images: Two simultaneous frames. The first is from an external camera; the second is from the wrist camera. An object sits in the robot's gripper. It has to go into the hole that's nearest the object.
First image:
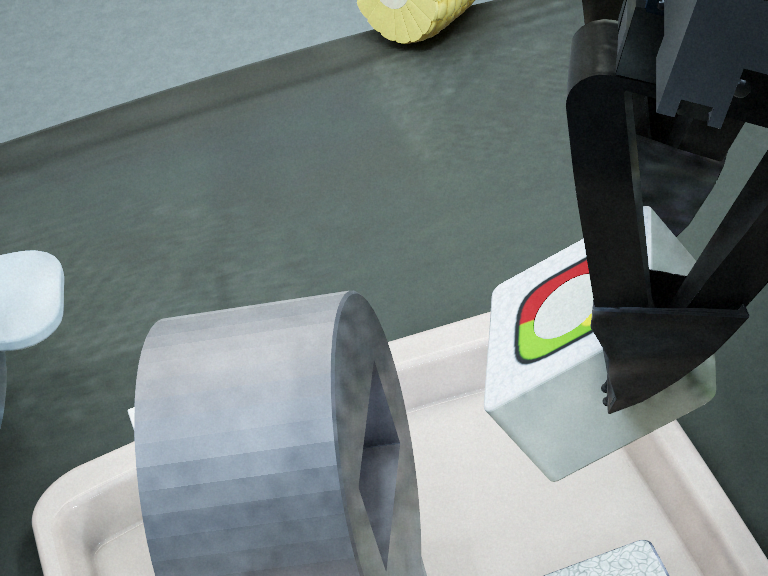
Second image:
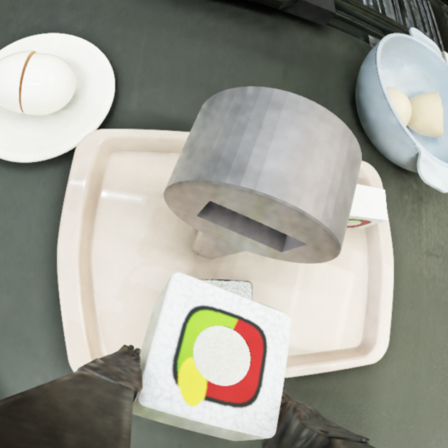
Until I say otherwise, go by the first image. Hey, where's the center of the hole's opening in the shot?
(380,464)
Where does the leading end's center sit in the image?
(519,386)
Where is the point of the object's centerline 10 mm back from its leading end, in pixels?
(562,362)
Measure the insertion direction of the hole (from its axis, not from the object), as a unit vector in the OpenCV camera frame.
[-0.97, 0.15, 0.20]
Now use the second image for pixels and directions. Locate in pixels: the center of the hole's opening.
(249,229)
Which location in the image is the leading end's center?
(222,306)
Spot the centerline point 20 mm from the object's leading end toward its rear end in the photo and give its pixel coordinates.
(208,368)
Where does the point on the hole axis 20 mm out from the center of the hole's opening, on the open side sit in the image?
(232,279)
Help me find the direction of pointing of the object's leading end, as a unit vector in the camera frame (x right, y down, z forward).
[0.20, -0.83, 0.52]
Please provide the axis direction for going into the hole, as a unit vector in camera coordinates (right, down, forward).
[0.33, -0.93, 0.15]
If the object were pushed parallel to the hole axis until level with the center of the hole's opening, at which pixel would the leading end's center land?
(254,211)
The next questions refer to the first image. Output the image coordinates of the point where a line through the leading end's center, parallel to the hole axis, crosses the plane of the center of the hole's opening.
(354,409)
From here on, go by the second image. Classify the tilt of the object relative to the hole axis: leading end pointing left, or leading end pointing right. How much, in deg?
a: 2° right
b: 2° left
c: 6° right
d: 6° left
d
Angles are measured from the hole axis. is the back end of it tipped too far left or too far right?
right
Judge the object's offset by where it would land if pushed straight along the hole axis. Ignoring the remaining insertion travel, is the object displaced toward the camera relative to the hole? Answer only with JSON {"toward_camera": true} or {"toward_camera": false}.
{"toward_camera": true}
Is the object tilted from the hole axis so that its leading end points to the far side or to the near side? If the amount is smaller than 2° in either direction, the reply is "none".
Far side
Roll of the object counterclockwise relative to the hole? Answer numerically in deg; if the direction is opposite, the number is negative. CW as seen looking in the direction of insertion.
0
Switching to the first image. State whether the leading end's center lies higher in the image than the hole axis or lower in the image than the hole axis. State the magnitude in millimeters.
Higher, 11.2 mm
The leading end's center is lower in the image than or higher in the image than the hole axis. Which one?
Higher
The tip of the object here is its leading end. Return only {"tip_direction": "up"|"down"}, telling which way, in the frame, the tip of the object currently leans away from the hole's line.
{"tip_direction": "down"}
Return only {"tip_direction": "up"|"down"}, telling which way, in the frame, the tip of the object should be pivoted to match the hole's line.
{"tip_direction": "up"}
